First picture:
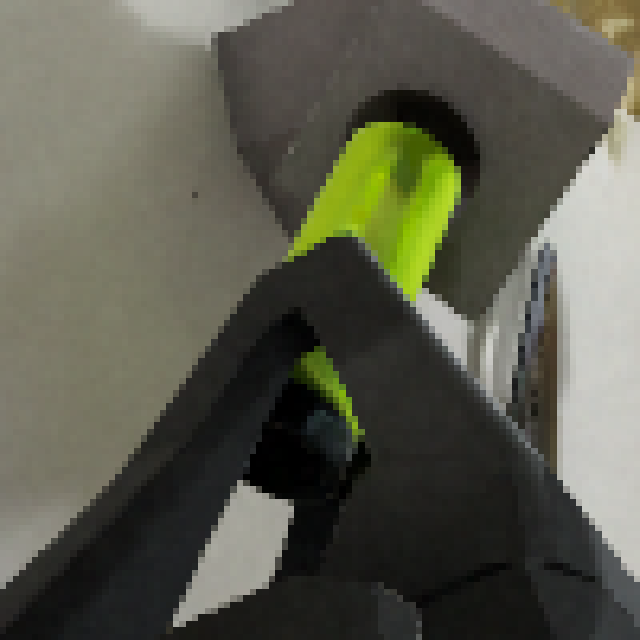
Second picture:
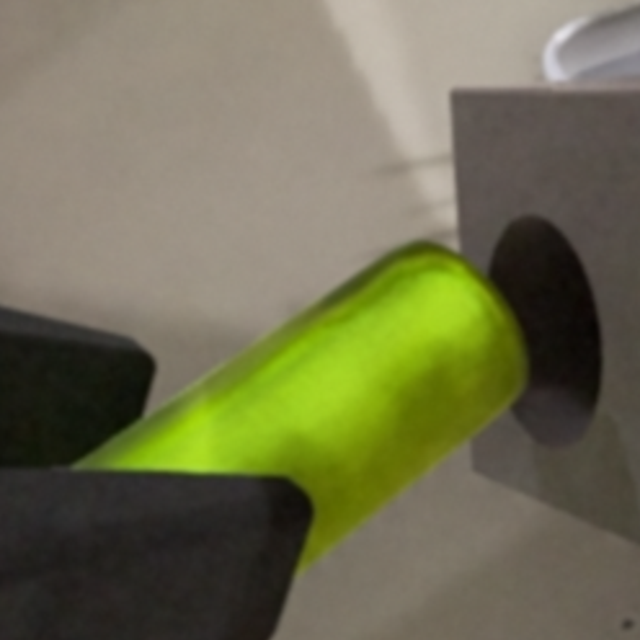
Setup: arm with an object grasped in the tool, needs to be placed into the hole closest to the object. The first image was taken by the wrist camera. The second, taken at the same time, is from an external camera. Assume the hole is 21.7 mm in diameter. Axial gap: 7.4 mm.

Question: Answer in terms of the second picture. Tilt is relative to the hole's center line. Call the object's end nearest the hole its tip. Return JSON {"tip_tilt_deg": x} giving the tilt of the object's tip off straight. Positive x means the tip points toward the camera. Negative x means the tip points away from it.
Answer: {"tip_tilt_deg": -3}

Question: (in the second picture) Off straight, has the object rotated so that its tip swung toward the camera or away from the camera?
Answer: Away from the camera

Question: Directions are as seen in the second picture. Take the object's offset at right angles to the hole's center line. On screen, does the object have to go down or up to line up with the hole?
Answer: Down

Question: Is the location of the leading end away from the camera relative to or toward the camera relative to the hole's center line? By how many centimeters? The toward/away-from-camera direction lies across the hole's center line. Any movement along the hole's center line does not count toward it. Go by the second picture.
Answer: 0.06 cm toward

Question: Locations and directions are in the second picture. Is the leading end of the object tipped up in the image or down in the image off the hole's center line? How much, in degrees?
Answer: 25° up

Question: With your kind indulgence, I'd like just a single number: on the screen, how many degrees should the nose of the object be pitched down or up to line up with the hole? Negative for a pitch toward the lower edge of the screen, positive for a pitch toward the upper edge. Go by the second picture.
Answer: -25°
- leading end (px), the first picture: [405, 162]
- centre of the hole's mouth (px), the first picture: [409, 158]
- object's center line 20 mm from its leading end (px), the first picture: [355, 269]
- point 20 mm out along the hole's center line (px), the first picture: [370, 208]
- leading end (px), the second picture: [467, 315]
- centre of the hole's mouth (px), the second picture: [540, 332]
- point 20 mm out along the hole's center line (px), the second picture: [335, 365]
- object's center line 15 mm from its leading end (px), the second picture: [337, 411]
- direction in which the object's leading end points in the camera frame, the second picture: [0.66, -0.50, 0.56]
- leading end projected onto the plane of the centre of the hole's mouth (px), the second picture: [539, 304]
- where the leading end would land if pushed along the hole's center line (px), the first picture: [418, 146]

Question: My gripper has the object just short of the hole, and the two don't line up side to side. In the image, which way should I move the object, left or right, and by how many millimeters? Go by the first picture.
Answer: Left, 1.4 mm

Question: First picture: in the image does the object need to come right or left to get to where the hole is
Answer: left
